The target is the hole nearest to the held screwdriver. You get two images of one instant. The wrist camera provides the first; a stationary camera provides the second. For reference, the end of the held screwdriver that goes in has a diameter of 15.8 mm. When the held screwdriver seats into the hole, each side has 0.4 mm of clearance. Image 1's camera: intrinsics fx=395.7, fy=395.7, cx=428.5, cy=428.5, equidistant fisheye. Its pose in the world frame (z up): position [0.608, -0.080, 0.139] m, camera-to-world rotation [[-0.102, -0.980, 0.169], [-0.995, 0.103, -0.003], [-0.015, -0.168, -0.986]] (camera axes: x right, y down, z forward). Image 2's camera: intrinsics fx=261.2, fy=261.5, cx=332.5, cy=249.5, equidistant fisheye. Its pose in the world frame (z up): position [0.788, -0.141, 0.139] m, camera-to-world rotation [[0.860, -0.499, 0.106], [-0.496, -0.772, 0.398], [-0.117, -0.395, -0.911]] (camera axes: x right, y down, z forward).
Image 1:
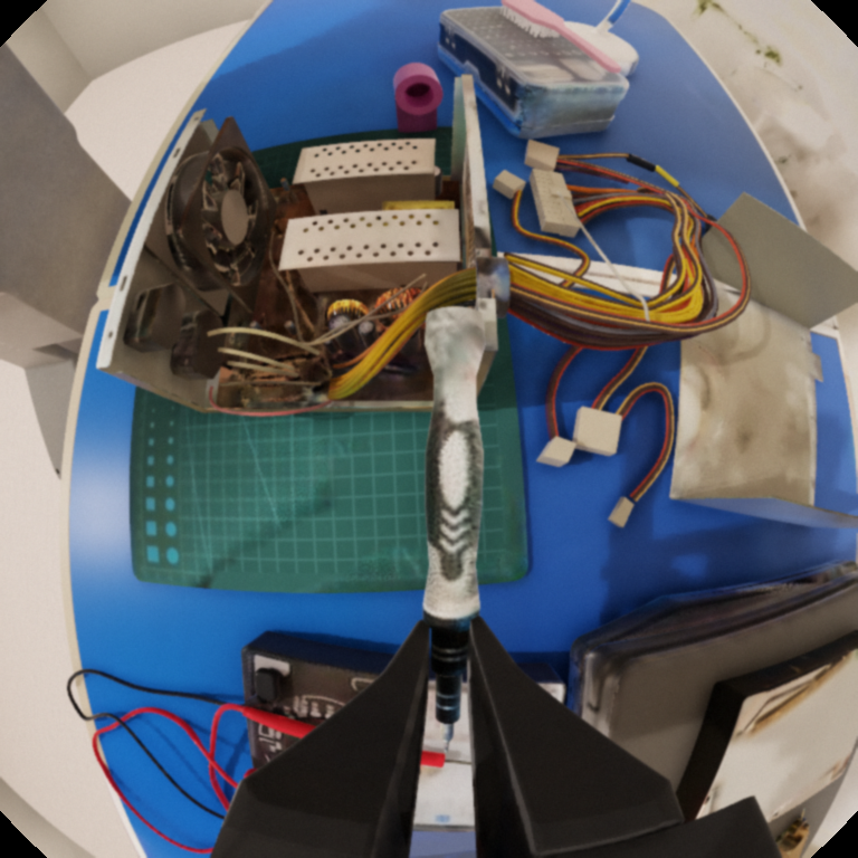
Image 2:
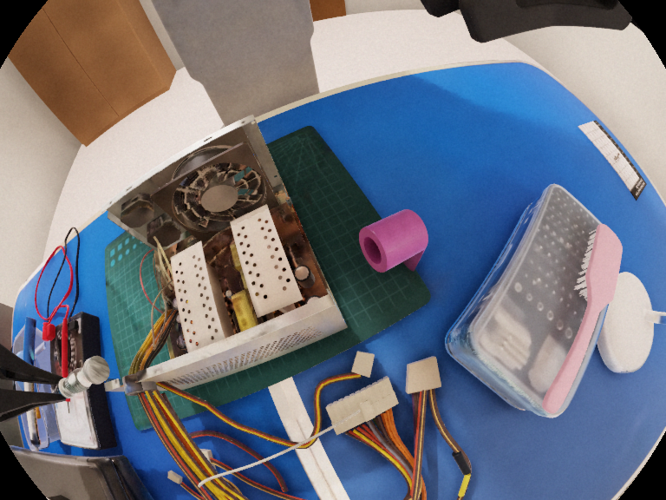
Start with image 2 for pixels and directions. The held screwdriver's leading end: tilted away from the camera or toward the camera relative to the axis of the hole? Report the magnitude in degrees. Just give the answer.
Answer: 24 degrees toward
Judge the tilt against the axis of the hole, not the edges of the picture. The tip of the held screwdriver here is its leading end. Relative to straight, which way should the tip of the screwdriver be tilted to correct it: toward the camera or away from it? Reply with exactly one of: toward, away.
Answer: away
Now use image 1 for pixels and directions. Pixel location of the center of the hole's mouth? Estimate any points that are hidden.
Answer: [419, 95]
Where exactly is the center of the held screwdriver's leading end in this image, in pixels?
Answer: [454, 312]
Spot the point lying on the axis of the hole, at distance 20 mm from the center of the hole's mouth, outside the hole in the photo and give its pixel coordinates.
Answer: [422, 106]
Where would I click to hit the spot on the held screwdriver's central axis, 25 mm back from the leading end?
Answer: [454, 407]
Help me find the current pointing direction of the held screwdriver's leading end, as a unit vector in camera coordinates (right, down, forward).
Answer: [0.01, -1.00, -0.02]
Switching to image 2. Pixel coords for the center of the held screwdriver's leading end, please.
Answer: [99, 368]
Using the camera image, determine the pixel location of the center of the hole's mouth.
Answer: [372, 250]
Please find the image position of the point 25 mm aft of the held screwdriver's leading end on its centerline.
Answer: [86, 375]
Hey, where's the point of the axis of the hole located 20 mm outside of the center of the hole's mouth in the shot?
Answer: [341, 265]
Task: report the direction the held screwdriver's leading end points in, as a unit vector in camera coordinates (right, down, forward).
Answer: [0.87, -0.47, -0.11]
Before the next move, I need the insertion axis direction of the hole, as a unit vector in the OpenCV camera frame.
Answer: [0.87, -0.40, 0.30]
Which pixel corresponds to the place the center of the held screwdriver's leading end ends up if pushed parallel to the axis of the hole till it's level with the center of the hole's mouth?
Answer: [368, 243]
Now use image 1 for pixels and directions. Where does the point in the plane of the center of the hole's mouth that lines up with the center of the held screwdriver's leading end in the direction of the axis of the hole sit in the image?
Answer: [411, 93]
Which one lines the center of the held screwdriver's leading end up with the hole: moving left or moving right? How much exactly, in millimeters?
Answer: 4 mm right
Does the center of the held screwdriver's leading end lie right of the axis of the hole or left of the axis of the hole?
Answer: left
